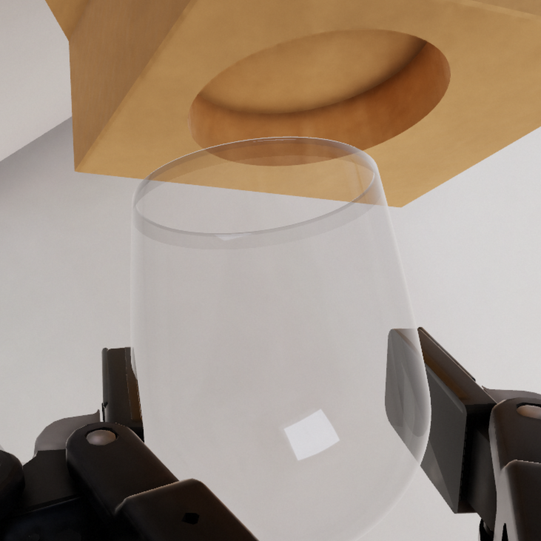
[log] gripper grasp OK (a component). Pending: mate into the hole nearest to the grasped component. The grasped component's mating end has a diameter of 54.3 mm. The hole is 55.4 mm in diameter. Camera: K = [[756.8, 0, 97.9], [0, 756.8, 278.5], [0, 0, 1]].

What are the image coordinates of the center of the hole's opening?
(313, 108)

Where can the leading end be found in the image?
(251, 191)

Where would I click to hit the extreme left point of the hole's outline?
(189, 131)

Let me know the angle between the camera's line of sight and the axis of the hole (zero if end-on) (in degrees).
61°

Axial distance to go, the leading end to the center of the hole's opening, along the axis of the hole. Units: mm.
17.6 mm

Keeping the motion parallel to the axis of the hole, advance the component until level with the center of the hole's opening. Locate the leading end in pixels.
(242, 119)

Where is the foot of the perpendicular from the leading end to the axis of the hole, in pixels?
(325, 181)

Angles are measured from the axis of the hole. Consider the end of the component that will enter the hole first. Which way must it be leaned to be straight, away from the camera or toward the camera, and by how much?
Away from the camera, 2°

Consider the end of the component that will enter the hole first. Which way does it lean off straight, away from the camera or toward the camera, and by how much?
Toward the camera, 2°

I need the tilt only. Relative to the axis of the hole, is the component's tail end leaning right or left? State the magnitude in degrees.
Left, 1°

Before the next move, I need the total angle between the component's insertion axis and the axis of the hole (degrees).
2°
